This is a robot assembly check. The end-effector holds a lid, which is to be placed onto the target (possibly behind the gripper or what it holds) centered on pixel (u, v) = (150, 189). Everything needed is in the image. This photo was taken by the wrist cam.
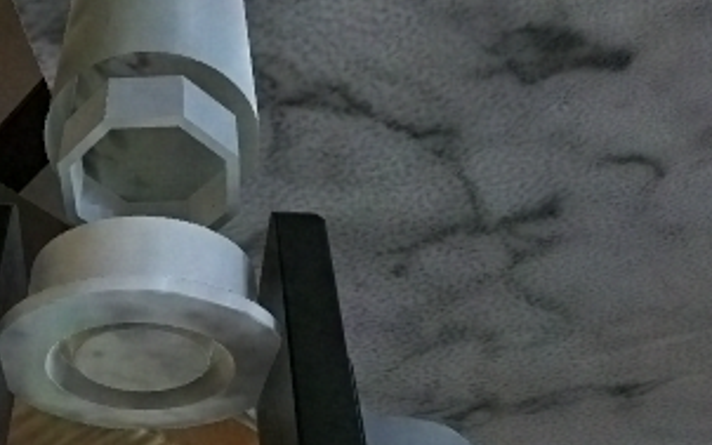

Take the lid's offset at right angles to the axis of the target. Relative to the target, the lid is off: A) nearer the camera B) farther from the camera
B
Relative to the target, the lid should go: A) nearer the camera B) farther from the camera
A
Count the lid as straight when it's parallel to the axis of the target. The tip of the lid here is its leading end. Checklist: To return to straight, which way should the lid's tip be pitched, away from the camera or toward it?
The tip should be pitched 11° away from the camera.
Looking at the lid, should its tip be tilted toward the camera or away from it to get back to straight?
away
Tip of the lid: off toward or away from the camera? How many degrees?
Toward, 11°
